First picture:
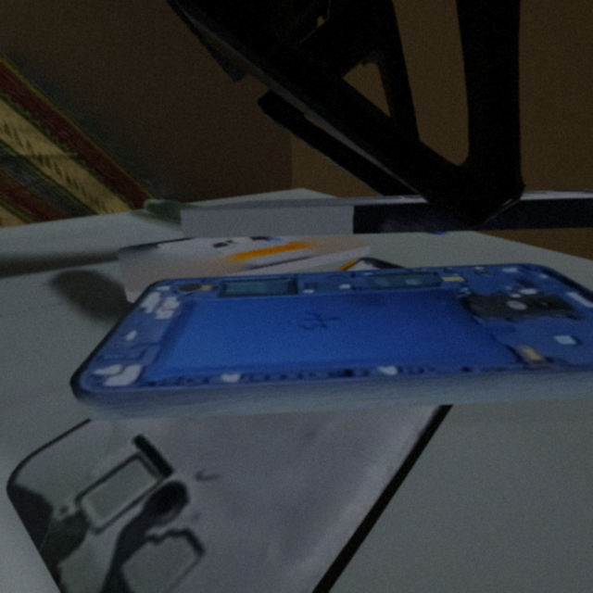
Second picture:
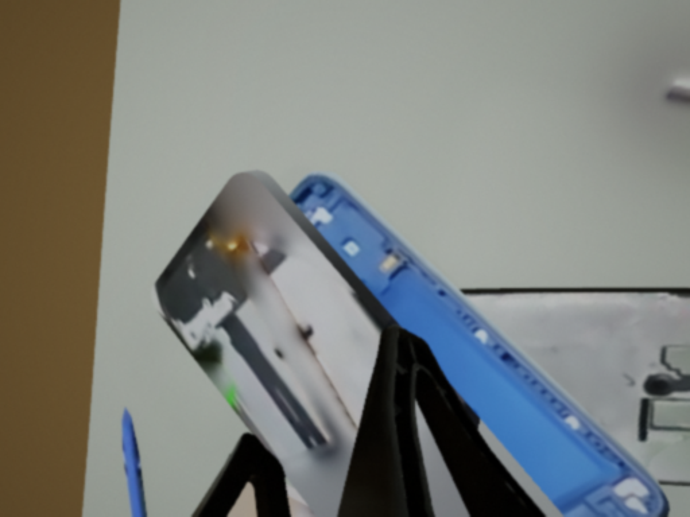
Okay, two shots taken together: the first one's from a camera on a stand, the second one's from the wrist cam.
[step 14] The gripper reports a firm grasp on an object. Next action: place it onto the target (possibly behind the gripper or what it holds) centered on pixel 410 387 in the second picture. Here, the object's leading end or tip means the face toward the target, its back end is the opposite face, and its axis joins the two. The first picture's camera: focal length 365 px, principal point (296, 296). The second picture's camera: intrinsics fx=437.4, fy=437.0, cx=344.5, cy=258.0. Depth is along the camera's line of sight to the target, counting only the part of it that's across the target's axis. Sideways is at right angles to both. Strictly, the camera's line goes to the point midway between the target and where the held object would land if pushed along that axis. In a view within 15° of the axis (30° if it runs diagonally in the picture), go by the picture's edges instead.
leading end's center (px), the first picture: (426, 218)
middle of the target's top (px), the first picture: (370, 309)
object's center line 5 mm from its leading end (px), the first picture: (427, 203)
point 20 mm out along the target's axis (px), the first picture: (374, 255)
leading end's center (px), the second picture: (335, 399)
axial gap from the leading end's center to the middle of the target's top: 29.8 mm
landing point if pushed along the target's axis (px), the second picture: (361, 364)
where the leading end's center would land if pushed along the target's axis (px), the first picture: (415, 297)

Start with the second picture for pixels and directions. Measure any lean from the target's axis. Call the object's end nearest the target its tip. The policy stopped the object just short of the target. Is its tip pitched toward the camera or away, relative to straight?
Its tip is pitched toward the camera.

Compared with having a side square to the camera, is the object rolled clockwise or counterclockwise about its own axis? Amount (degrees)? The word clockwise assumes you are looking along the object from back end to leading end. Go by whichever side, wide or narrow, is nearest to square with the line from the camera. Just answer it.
13° clockwise

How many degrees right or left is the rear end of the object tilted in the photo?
2° left.

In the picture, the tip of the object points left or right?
right

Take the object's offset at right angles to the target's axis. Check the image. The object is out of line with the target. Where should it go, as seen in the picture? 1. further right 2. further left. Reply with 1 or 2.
1

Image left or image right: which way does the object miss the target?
Image left

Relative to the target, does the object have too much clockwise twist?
Yes.

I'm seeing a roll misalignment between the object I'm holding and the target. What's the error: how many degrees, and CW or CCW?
6° CW

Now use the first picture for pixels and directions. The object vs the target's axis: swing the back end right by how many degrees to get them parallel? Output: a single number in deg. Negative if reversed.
4

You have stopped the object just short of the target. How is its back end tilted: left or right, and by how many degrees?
Left, 4°
